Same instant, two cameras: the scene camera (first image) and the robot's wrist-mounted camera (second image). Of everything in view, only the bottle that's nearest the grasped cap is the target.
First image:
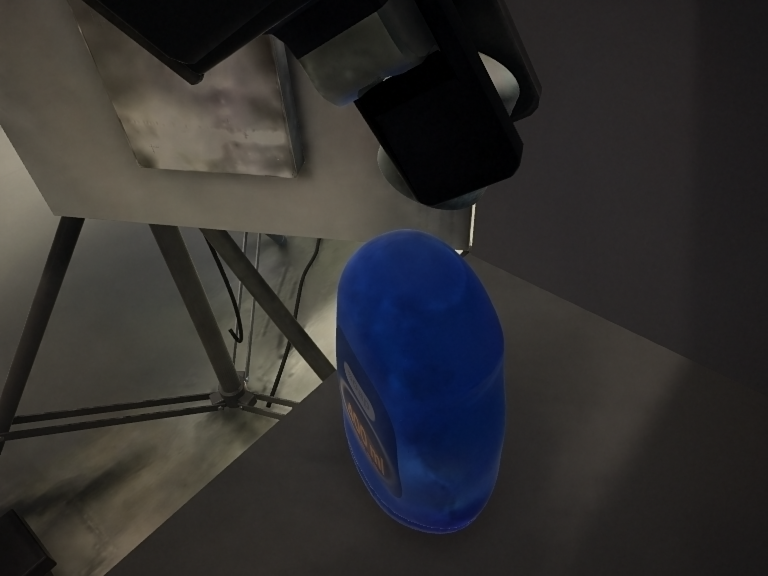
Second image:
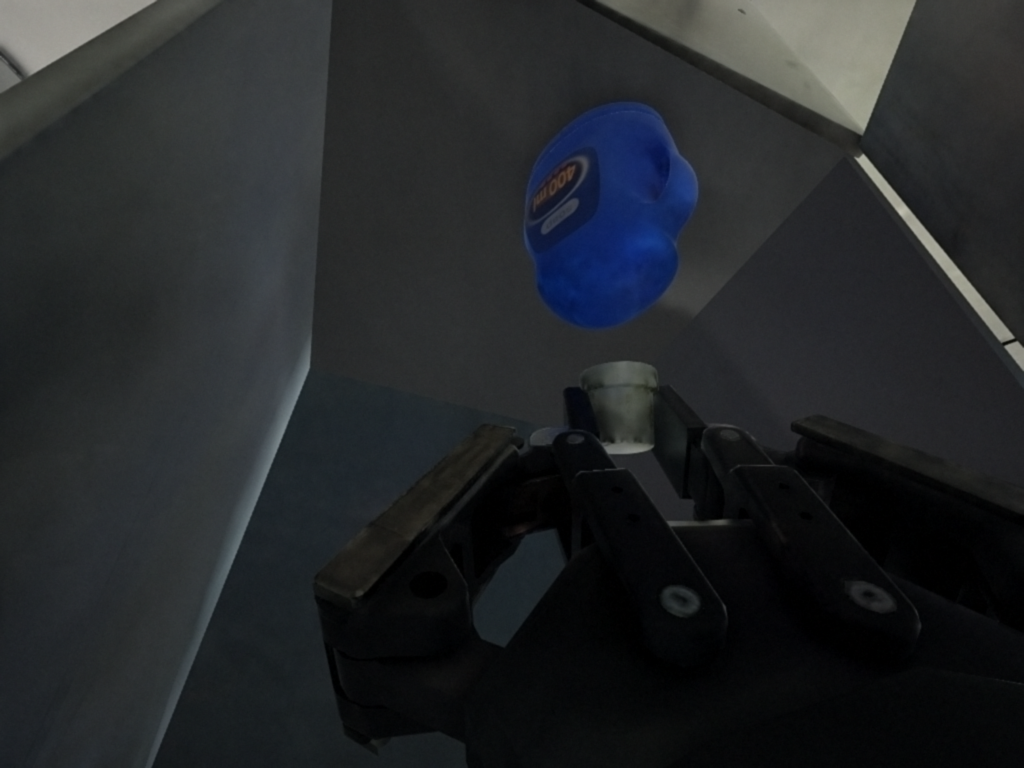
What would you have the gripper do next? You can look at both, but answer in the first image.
Tilt the grasped cap's rear end 18.8° to the left and 3.5° away from the viewer, pivoting on its leading end. Shift the grasped cap 4.7 mm to the left and 2.5 mm away from the viewer. Then guide it straight on.
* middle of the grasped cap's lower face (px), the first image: (431, 171)
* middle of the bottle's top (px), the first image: (411, 253)
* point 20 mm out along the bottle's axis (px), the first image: (410, 190)
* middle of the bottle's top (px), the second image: (615, 307)
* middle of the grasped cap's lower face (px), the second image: (617, 375)
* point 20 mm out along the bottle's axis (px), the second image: (621, 348)
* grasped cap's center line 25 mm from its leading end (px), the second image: (623, 448)
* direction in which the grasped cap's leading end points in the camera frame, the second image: [0.00, -0.94, 0.33]
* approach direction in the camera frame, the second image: [0.04, -0.78, 0.62]
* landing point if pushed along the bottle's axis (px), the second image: (610, 318)
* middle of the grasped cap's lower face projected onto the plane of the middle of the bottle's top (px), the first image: (429, 259)
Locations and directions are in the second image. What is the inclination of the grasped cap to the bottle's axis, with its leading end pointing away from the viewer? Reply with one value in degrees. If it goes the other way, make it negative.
-19.0
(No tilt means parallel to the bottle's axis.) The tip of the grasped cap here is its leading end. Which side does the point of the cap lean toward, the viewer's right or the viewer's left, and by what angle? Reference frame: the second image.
The viewer's right, 2.6°
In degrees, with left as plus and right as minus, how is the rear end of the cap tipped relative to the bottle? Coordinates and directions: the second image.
+2.6°
